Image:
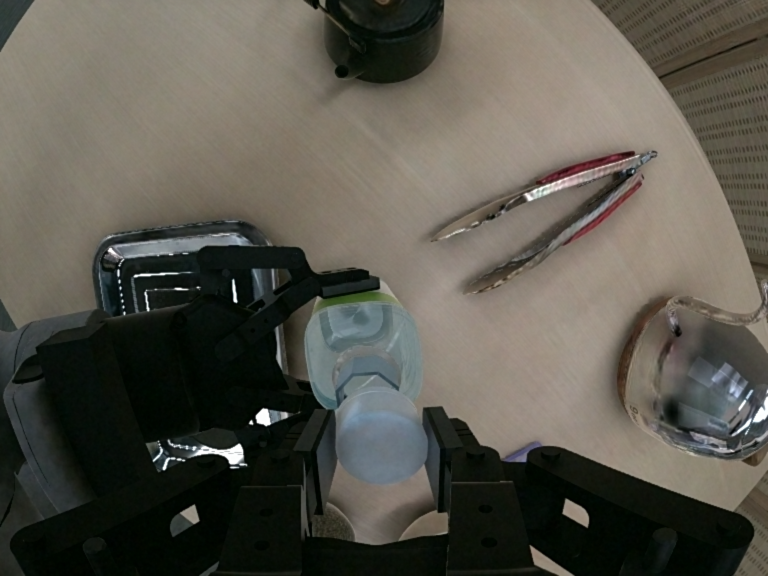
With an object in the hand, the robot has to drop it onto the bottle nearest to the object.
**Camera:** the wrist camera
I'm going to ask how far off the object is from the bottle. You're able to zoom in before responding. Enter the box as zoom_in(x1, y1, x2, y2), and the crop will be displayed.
zoom_in(310, 330, 480, 500)
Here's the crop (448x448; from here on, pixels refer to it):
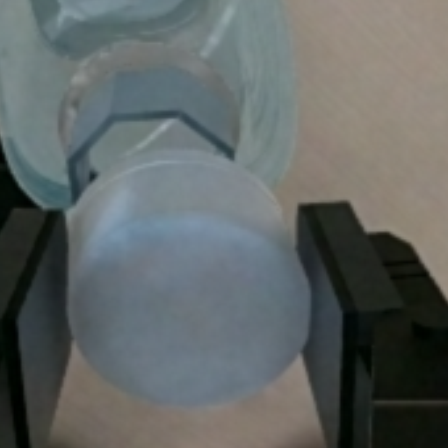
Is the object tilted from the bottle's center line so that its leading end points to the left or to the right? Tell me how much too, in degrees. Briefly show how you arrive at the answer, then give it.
Leading end at (177, 245)
20 mm back along its center line: (177, 324)
If it were straight, that would be at (179, 327)
The difference has a component of 1.9 px to the left
At about 7.92 px/mm, that's 1.9 / 7.92 = 0.2 mm
Its tail end leans asin(0.2 / 20) = 1° that way, so its leading end points to the right
Answer: 1 degree right
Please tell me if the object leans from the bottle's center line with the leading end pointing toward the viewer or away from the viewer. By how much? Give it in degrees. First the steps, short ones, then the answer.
Leading end at (177, 245)
20 mm back along its center line: (177, 324)
If it were straight, that would be at (179, 327)
The difference has a component of 3.8 px toward the viewer
At about 6.05 px/mm, that's 3.8 / 6.05 = 0.6 mm
Its tail end leans asin(0.6 / 20) = 2° that way, so its leading end points away from the viewer
Answer: 2 degrees away
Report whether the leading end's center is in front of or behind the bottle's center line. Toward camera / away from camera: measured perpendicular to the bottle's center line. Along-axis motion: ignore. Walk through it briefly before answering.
Leading end at (177, 245), bottle at (152, 186)
Gap along the axis ≈ 11.0 mm
Pushed straight on, it lands at (177, 207)
Its miss has a component of 20.7 px away from the viewer
Scale that way ≈ 5.51 px/mm
Offset = 20.7 / 5.51 = 3.8 mm
Answer: behind
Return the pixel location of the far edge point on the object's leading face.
(176, 332)
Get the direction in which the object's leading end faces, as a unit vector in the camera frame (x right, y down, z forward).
[-0.01, -0.16, 0.99]
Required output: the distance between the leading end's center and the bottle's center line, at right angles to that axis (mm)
5.4
